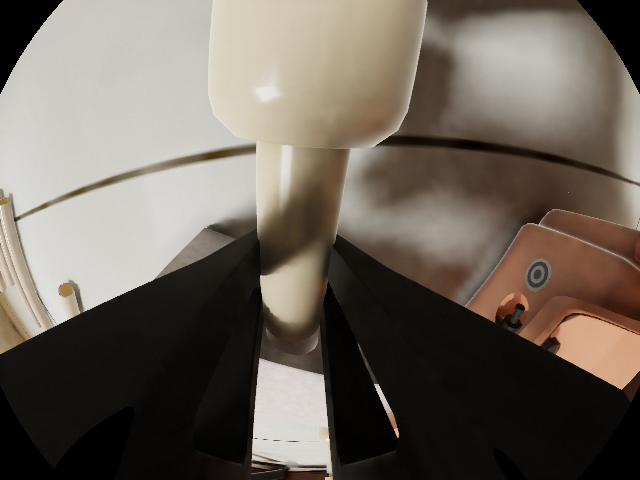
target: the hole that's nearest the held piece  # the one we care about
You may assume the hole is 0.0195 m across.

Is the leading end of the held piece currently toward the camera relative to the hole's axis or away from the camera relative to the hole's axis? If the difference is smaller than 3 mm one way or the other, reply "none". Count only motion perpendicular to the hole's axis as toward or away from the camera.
Toward
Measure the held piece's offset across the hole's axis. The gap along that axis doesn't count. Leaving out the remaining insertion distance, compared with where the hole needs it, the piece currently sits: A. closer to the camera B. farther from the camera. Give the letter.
A
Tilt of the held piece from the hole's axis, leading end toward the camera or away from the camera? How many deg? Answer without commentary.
Away, 4.4°
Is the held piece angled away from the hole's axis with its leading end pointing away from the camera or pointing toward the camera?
Away
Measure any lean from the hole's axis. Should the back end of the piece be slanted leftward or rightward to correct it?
It should be slanted rightward.
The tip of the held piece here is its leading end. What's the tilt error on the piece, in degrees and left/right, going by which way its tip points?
13.5° right
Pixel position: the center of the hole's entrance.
x=292, y=332
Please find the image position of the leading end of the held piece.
x=291, y=321
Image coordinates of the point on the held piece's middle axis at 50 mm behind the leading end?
x=303, y=150
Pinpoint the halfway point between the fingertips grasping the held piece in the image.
x=294, y=246
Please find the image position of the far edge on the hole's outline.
x=300, y=315
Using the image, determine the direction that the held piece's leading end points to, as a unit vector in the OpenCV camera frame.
[-0.11, 0.87, 0.49]
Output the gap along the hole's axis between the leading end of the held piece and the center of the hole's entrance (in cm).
1.16 cm
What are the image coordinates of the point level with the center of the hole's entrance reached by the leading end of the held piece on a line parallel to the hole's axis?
x=282, y=341
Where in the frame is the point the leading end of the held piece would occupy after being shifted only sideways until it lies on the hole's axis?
x=302, y=311
